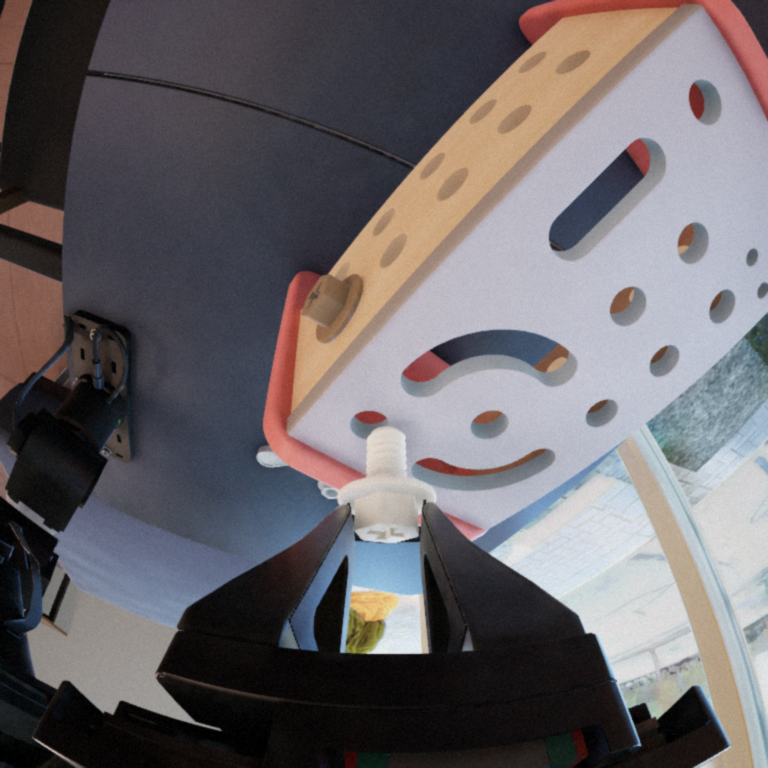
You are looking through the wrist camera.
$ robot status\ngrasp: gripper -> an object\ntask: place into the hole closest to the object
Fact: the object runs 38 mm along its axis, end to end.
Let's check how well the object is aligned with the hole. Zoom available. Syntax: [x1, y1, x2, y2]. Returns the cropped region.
[300, 340, 490, 530]
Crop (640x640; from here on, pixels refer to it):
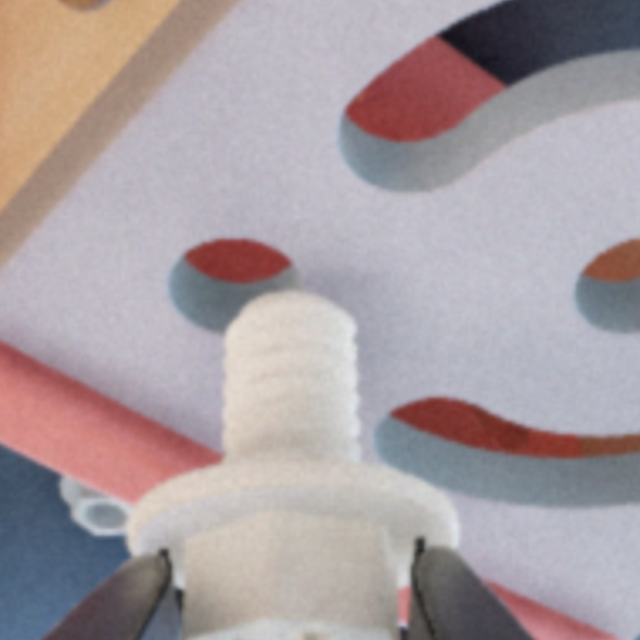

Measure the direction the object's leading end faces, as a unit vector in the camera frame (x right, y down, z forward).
[-0.01, -0.77, 0.64]

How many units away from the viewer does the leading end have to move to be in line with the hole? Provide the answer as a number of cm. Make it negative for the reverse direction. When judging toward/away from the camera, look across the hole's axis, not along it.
0.21

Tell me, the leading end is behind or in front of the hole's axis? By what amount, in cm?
in front, 0.21 cm

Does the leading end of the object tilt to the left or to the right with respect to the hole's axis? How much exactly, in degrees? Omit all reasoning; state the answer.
left, 1.2°

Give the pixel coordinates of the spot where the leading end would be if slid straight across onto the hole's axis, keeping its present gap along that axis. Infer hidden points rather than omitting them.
(233, 329)

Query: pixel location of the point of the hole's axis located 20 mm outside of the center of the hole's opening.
(228, 423)

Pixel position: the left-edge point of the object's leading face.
(235, 317)

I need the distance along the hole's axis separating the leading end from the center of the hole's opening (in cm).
0.65 cm

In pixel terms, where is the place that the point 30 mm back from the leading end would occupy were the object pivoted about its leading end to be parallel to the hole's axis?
(293, 543)

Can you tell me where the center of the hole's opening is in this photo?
(235, 289)

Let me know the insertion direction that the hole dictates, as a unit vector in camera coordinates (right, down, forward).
[0.01, -0.62, 0.79]

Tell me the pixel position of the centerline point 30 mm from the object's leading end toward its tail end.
(297, 573)

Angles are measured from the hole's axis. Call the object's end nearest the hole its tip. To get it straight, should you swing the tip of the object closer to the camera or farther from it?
farther

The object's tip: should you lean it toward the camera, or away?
away

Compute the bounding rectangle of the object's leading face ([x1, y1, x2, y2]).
[235, 285, 352, 348]

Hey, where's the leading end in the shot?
(294, 317)
